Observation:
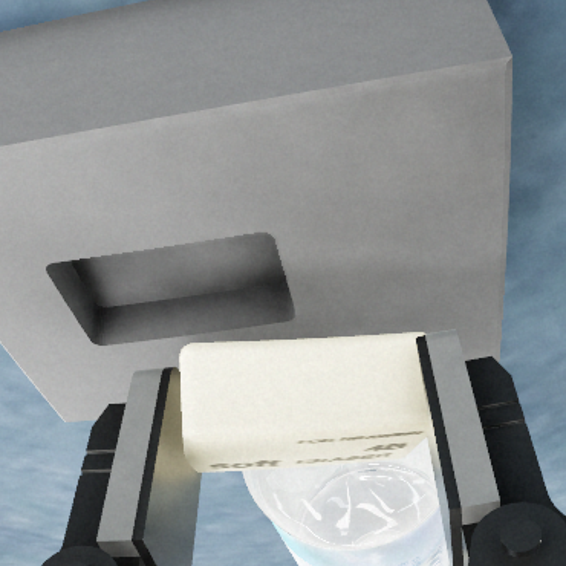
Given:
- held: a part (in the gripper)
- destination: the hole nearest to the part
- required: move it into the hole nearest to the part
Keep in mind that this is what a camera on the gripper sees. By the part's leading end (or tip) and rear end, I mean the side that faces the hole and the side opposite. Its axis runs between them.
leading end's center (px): [299, 362]
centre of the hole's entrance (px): [174, 294]
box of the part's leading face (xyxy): [180, 327, 432, 389]
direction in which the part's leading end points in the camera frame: [-0.09, -0.81, 0.59]
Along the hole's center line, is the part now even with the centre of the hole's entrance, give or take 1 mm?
no
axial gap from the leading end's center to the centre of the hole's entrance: 17 mm
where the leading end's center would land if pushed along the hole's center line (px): [292, 282]
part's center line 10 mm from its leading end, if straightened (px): [304, 413]
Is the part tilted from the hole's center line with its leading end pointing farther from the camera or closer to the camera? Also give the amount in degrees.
12° closer
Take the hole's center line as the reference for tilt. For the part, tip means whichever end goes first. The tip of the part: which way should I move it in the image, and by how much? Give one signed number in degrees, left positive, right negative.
-2°
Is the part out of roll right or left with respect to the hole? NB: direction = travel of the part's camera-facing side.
right
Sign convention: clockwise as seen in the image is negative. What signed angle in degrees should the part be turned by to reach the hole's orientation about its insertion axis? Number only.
15
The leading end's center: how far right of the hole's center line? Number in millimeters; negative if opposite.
22
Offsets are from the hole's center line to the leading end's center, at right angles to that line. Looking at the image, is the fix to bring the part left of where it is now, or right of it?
The fix is to bring it left.
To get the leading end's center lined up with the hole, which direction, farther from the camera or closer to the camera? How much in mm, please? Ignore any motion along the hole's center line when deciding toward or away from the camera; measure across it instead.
3 mm farther
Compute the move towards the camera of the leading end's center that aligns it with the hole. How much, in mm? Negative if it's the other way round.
-3
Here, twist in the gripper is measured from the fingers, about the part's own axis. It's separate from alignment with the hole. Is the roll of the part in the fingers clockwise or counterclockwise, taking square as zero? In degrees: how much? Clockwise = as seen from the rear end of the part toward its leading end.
15° clockwise
